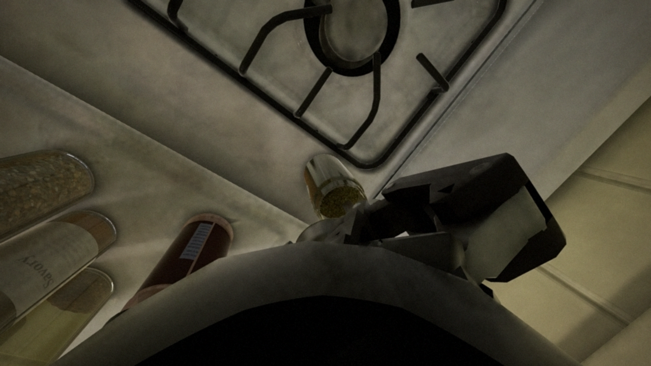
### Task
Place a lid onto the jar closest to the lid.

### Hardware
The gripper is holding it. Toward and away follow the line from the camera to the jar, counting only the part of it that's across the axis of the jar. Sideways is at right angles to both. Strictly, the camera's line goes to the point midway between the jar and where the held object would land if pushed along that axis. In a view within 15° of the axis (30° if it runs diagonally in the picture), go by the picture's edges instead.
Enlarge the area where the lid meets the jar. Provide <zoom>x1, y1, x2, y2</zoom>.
<zoom>230, 130, 390, 290</zoom>
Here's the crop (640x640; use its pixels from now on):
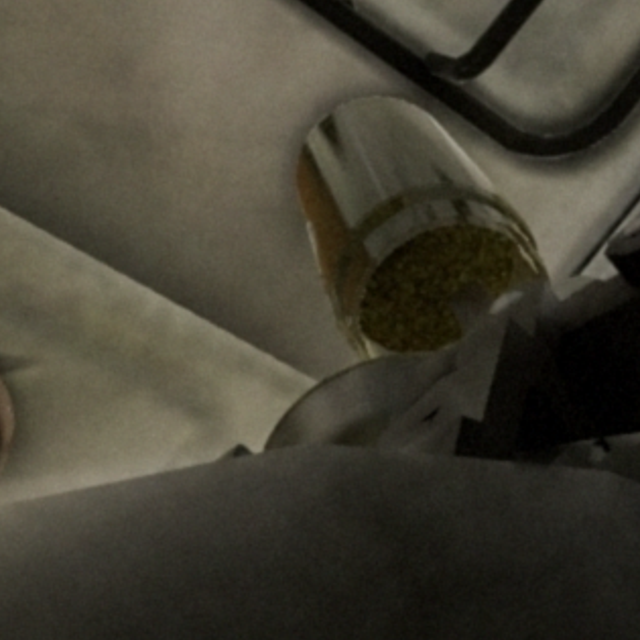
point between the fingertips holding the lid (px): (378, 415)
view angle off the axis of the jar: 31 degrees
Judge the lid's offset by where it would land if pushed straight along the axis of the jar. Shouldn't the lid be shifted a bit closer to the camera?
Yes
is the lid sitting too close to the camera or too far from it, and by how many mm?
too far from the camera, 2.6 mm
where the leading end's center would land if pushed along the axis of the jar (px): (364, 362)
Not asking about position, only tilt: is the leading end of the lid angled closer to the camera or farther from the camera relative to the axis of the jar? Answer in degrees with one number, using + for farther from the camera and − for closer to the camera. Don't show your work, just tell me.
-1
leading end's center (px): (399, 474)
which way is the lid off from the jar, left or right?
left
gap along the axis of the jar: 34.7 mm
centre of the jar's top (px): (452, 312)
